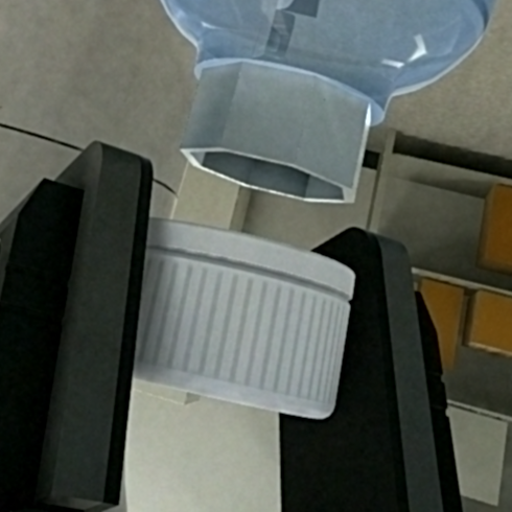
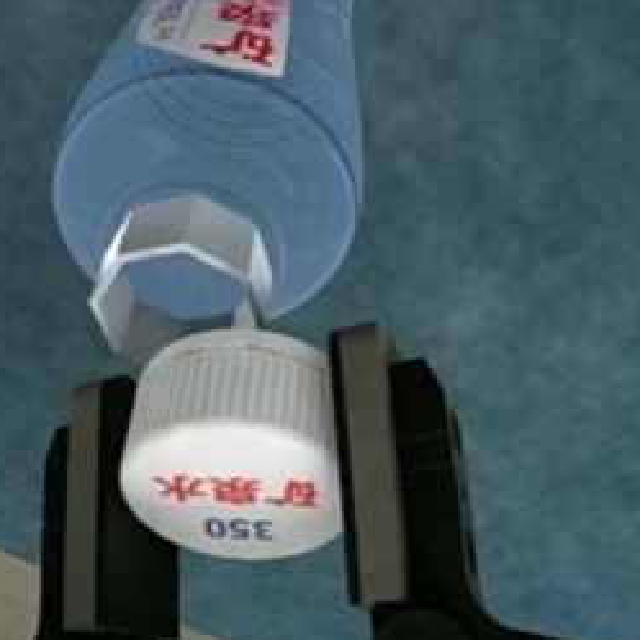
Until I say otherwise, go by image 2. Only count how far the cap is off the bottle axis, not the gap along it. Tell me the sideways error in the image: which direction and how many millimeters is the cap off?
Right, 13 mm
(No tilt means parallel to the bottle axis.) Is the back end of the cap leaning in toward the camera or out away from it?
away
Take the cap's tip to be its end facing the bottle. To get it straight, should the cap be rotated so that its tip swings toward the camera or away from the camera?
Away from the camera
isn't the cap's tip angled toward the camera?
yes
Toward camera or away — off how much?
4 mm away from the camera.
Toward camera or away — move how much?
4 mm toward the camera.
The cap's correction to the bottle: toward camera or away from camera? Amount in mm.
Toward camera, 4 mm.
